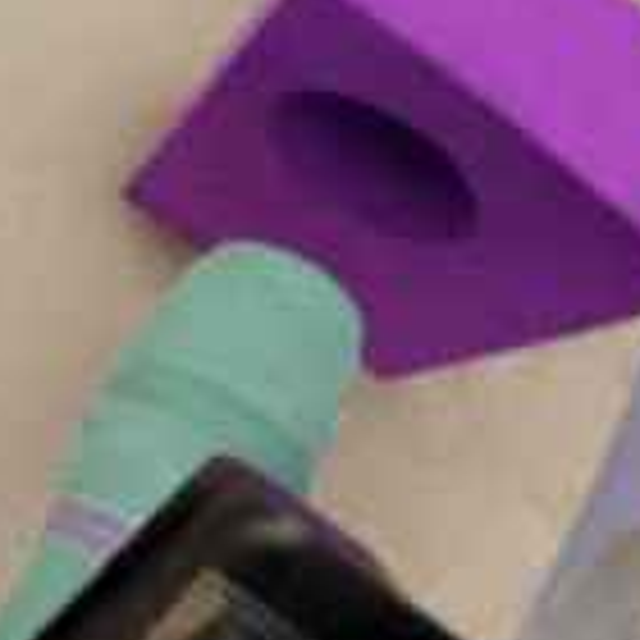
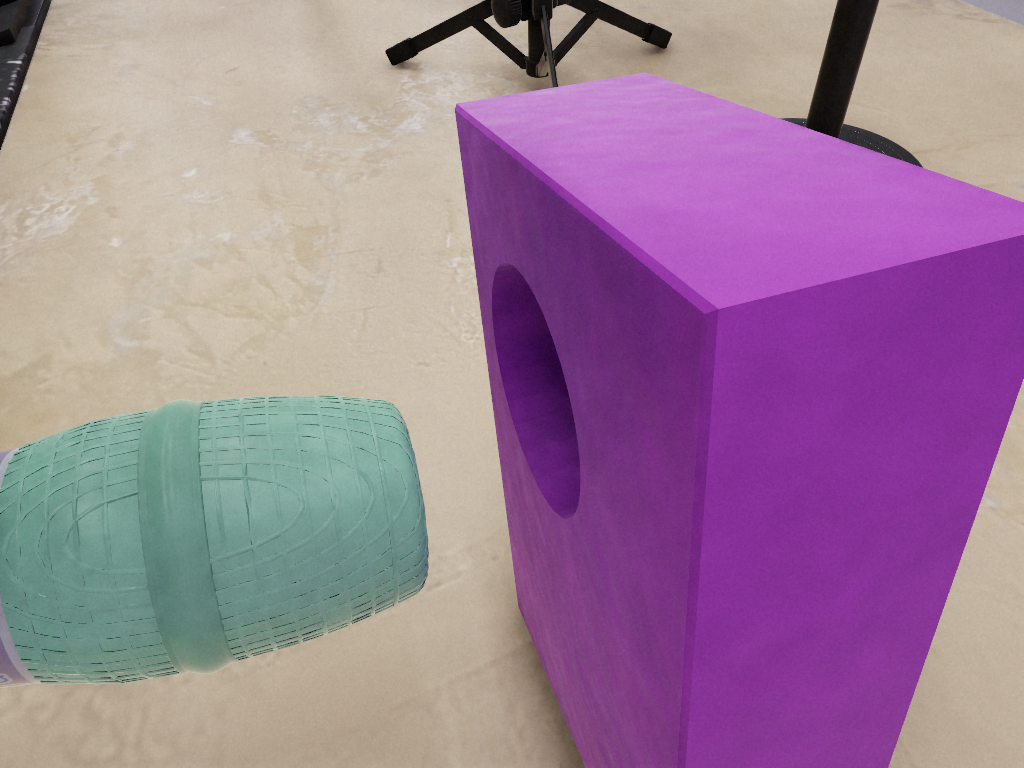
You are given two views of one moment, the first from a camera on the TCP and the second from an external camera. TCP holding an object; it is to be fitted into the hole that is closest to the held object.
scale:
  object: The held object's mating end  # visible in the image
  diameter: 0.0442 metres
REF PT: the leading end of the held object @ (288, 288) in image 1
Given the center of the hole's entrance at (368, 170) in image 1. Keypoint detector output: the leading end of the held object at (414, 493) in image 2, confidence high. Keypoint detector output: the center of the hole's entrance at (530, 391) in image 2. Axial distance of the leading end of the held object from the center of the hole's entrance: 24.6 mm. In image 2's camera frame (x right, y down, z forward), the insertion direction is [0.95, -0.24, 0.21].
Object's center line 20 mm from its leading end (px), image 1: (244, 368)
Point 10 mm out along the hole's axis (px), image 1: (345, 210)
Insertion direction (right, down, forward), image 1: [0.55, -0.80, 0.24]
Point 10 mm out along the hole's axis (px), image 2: (478, 404)
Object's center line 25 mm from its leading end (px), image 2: (274, 518)
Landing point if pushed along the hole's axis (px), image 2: (539, 458)
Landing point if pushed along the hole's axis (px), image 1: (344, 194)

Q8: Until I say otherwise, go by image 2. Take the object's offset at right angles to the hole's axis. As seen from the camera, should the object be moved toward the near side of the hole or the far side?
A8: near

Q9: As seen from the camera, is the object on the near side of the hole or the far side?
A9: far

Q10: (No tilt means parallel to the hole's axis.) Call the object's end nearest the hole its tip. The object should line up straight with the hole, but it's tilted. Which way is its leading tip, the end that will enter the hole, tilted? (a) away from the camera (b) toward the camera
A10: a

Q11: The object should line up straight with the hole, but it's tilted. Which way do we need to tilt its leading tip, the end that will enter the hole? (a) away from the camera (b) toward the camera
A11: b

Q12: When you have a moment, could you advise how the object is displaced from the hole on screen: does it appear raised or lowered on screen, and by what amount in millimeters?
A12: Lowered, 12.6 mm

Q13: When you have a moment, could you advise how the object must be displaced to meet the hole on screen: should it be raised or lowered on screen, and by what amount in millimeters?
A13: Raised, 12.6 mm

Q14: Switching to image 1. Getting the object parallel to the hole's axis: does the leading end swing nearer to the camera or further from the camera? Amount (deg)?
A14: 7° nearer
